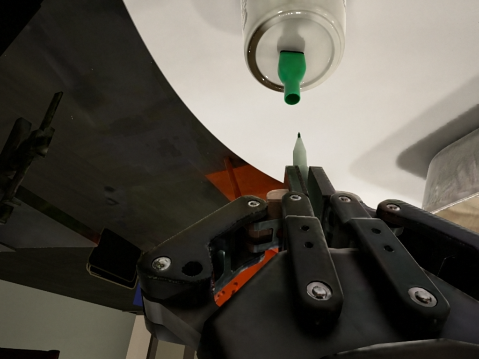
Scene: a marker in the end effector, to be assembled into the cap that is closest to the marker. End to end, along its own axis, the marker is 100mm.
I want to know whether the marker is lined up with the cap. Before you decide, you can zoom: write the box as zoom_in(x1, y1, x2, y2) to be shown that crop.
zoom_in(250, 60, 360, 170)
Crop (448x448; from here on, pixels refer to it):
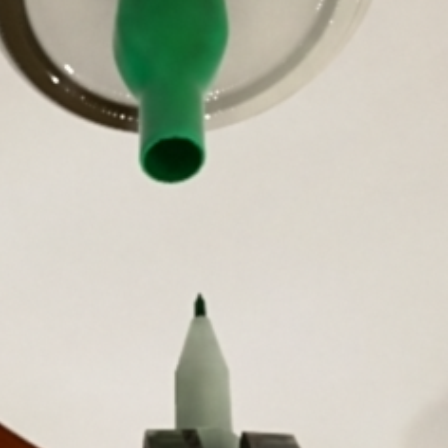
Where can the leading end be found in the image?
(199, 291)
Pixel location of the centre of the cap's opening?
(172, 160)
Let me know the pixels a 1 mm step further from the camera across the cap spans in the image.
4.7
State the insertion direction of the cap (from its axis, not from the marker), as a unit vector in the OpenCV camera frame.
[0.08, -0.84, 0.54]
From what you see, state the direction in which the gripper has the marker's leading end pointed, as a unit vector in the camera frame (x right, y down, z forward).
[0.03, -0.95, 0.32]
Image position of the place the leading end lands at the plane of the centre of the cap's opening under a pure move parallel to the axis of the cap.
(195, 183)
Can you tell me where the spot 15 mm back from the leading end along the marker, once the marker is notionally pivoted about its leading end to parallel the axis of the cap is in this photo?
(202, 366)
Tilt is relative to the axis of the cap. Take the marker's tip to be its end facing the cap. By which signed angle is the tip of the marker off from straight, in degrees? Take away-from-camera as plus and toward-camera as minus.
-14°
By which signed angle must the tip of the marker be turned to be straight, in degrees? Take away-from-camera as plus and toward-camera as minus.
+14°
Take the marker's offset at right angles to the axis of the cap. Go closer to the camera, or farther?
Closer.
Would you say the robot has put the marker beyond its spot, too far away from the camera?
Yes
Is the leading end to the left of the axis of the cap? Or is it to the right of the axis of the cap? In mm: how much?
right, 3.6 mm
